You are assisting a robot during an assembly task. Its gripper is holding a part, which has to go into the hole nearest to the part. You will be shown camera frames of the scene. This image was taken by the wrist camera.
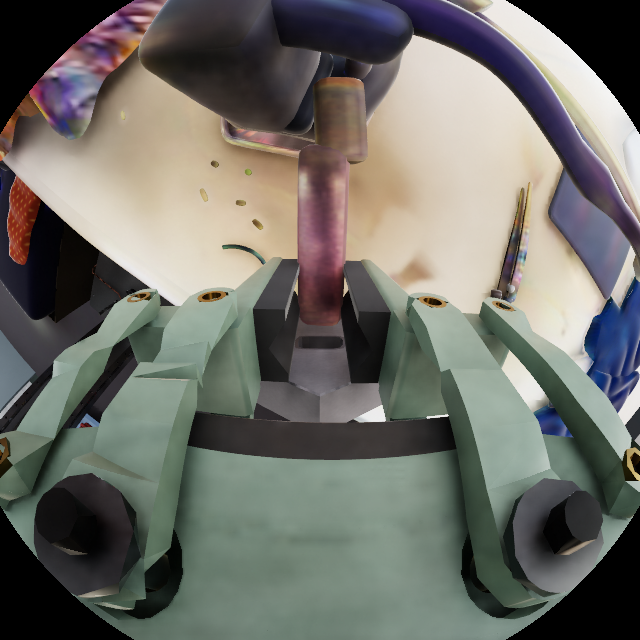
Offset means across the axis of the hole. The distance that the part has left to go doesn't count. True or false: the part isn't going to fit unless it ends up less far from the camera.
True
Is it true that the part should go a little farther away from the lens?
No
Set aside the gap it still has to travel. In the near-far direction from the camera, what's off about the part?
It's too far from the camera.
